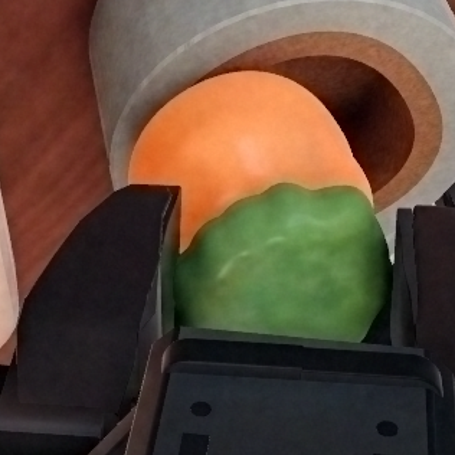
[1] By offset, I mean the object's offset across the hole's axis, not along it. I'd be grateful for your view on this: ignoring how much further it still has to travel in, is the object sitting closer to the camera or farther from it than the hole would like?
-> closer
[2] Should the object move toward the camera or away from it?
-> away
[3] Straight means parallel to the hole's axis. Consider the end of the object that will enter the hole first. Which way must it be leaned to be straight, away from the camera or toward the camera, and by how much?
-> Toward the camera, 20.7°
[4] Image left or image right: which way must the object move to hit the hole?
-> Image right
